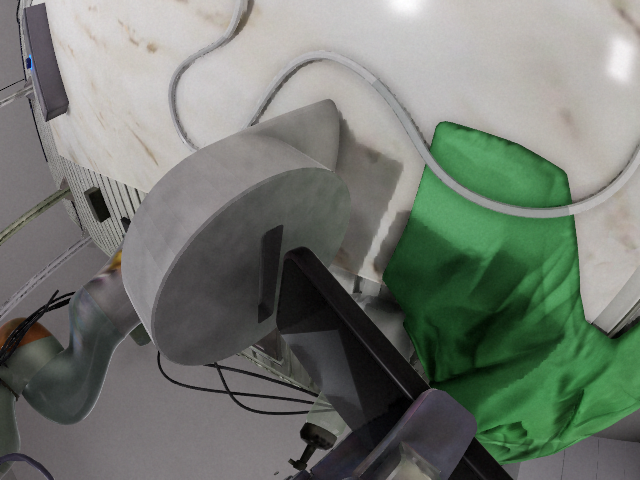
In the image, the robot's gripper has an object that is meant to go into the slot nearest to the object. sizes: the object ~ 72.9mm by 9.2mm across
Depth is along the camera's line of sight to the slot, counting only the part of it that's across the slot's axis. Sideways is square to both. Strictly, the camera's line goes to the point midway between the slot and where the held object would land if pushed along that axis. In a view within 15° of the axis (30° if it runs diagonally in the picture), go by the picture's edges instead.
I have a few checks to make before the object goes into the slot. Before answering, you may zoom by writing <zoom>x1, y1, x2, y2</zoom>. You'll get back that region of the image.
<zoom>130, 100, 470, 440</zoom>
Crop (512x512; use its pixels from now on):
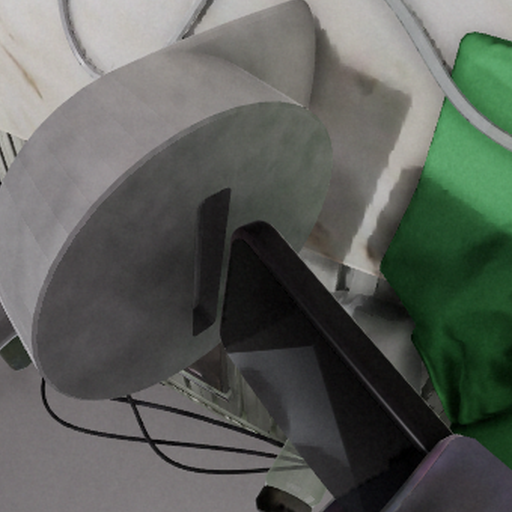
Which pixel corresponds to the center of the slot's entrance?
[208, 276]
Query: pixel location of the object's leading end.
[232, 284]
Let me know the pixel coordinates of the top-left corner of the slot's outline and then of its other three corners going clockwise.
[197, 202], [232, 184], [215, 322], [192, 338]
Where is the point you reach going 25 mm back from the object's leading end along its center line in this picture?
[275, 342]
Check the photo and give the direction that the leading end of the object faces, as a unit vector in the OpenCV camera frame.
[-0.58, -0.65, 0.49]
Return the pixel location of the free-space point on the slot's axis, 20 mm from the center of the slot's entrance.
[248, 315]
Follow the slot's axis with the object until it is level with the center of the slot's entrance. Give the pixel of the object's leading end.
[218, 270]
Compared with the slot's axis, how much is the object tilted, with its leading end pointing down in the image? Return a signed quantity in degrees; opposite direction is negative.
-9
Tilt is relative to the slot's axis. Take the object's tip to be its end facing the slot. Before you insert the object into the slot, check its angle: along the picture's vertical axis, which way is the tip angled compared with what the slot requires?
Up
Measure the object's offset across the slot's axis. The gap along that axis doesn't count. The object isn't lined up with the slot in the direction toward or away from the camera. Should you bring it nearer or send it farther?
Nearer
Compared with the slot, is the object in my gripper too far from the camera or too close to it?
It's too far from the camera.
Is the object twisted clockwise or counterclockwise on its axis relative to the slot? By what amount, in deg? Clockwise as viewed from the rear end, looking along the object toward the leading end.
Counterclockwise, 1°
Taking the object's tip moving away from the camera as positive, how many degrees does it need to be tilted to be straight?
-4°
